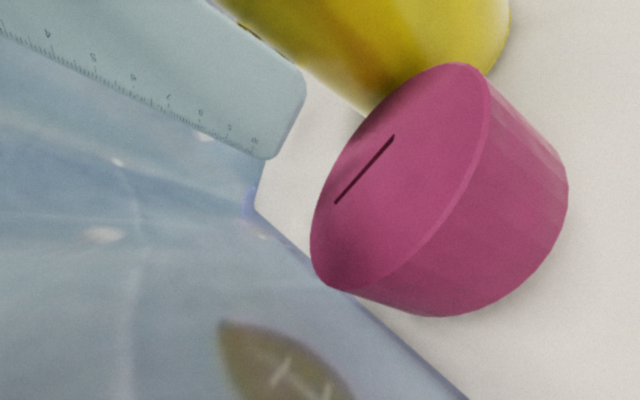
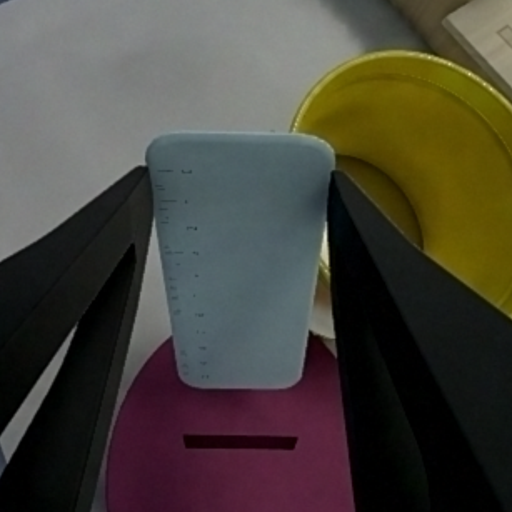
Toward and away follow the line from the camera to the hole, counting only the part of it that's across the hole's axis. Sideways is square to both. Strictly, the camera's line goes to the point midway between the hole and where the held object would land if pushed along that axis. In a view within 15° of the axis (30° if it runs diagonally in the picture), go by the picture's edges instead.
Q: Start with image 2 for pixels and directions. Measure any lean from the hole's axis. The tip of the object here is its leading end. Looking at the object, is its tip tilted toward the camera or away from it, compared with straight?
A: away
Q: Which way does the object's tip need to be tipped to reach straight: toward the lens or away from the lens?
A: Toward the lens, by 3°.
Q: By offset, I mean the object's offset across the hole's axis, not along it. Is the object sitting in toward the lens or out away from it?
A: out
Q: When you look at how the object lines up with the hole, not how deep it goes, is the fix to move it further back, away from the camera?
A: No
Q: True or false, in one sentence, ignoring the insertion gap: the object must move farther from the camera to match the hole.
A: False, it must not move farther from the camera.
